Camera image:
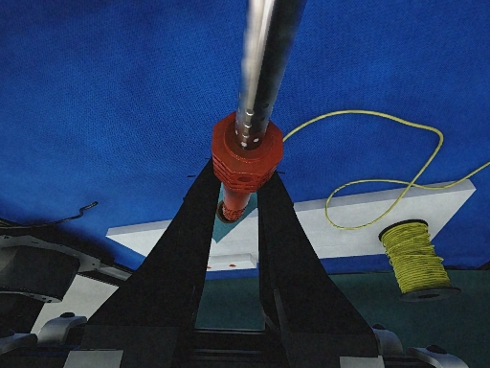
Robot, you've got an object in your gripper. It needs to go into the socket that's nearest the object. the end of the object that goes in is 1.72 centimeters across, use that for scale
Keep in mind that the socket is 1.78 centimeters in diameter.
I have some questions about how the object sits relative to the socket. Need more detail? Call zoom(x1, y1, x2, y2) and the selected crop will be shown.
zoom(180, 170, 280, 270)
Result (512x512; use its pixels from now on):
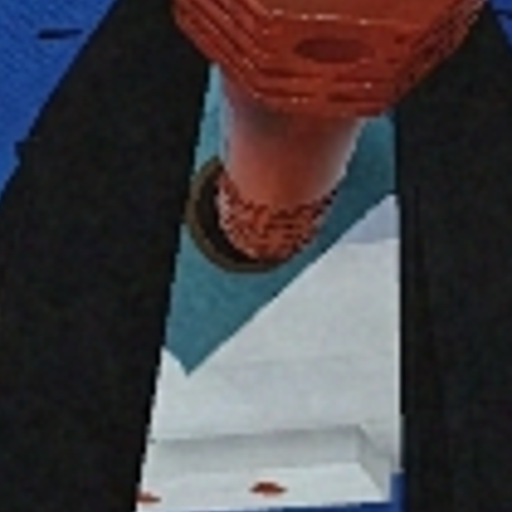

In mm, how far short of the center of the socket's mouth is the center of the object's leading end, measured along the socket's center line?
Unclear from nearly end-on: roughly 0 to 13 mm. A look from the side would help.
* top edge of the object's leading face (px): (271, 158)
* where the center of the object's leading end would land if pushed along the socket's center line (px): (270, 213)
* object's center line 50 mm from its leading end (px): (291, 113)
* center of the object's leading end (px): (271, 209)
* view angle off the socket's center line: 4°
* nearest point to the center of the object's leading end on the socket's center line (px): (249, 204)
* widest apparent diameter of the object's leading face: 106 px
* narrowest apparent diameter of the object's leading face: 103 px
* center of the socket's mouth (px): (249, 208)
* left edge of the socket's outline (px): (196, 208)

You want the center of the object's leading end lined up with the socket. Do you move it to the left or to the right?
left

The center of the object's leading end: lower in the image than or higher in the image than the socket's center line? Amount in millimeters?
lower, 1 mm

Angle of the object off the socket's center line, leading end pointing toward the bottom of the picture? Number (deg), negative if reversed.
9

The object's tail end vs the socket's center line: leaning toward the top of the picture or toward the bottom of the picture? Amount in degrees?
up, 9°
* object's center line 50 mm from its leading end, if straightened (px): (275, 175)
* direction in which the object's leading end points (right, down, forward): [-0.10, 0.34, 0.94]
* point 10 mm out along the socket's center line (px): (249, 204)
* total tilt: 9°
